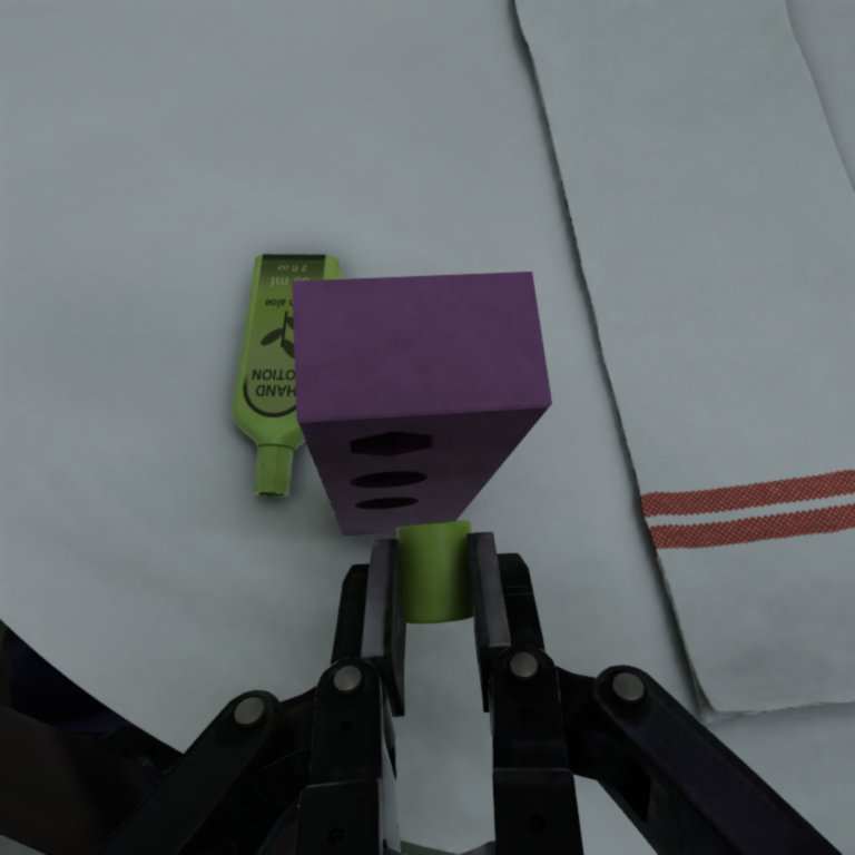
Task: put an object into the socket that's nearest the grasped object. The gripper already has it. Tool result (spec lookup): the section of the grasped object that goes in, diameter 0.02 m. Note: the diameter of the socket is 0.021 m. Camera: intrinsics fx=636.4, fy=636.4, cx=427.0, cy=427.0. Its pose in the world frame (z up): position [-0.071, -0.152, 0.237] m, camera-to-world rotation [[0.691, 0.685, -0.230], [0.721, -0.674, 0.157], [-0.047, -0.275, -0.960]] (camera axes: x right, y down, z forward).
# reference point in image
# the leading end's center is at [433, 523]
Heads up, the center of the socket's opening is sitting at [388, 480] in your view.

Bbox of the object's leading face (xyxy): [396, 519, 470, 527]
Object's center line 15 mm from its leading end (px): [439, 582]
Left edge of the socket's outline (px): [350, 483]
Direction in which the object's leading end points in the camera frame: [-0.10, -0.98, 0.18]
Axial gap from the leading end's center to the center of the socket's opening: 13.0 mm
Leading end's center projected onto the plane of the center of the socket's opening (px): [428, 475]
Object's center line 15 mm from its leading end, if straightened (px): [438, 582]

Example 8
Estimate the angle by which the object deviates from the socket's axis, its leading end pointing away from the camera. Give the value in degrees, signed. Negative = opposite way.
-6.0

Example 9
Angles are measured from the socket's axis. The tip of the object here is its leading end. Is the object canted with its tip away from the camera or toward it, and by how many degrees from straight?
Tip toward the camera, 6.0°

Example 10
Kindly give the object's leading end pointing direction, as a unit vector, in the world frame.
[-0.78, 0.62, 0.10]

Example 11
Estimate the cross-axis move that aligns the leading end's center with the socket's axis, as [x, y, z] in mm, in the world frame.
[-6.9, -8.6, -1.3]

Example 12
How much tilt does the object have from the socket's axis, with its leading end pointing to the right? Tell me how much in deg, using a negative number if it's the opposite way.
-0.8
